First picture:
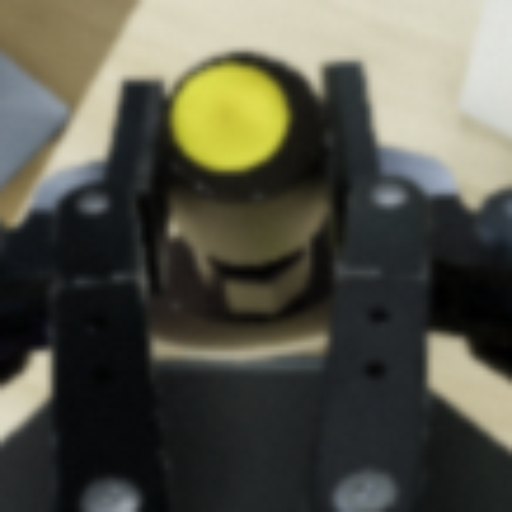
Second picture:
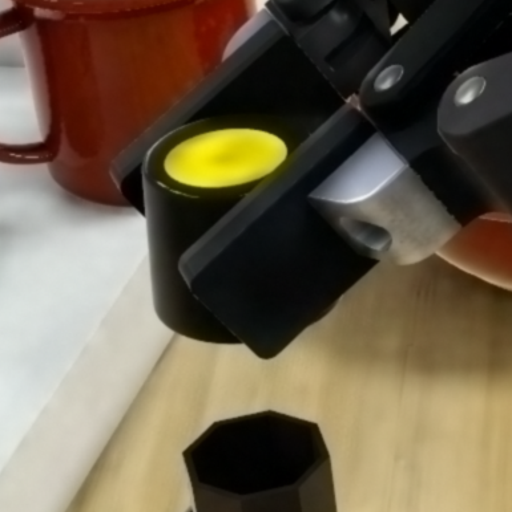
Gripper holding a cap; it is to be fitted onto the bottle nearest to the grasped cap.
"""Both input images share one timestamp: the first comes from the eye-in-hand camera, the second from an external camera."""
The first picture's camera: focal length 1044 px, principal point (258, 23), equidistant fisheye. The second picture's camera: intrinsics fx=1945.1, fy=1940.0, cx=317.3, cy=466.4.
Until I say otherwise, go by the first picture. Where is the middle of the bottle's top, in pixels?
(252, 229)
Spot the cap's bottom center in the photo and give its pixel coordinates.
(247, 184)
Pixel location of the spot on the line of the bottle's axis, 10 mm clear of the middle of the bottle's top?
(250, 212)
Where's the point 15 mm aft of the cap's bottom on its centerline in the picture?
(244, 151)
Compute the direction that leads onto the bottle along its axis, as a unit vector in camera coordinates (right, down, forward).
[0.04, 0.53, 0.85]
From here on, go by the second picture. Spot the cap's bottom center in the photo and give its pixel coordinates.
(249, 292)
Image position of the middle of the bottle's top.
(255, 454)
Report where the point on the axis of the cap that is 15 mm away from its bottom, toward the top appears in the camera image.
(238, 213)
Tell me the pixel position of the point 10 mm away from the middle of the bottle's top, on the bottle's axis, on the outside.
(248, 407)
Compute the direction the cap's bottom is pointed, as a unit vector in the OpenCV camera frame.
[0.10, 0.80, 0.59]
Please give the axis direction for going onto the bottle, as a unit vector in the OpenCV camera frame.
[0.10, 0.80, 0.60]
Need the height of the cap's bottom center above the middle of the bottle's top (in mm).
32.1
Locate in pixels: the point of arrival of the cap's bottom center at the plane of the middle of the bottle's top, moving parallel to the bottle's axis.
(272, 447)
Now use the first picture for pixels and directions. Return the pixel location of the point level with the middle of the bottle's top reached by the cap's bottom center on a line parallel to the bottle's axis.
(254, 243)
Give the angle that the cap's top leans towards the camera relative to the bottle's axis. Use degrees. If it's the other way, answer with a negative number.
+1
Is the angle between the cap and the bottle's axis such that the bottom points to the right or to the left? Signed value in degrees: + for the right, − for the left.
0
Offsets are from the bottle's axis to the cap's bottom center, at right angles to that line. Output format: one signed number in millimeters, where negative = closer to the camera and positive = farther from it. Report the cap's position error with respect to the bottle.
-3.2
